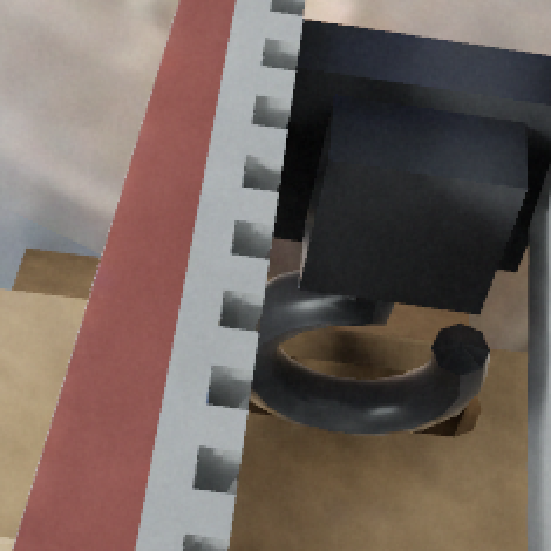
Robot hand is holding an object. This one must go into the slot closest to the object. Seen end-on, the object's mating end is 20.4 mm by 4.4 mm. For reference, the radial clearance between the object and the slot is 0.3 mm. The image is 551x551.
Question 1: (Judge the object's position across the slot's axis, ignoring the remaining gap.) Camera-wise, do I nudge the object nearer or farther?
farther

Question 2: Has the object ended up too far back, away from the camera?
No

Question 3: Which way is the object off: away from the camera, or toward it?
toward

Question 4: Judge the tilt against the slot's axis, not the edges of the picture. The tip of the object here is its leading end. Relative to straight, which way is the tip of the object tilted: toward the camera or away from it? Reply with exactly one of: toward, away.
toward

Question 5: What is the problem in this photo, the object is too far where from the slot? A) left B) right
A

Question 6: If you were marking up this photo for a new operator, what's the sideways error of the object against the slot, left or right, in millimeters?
Left, 1 mm
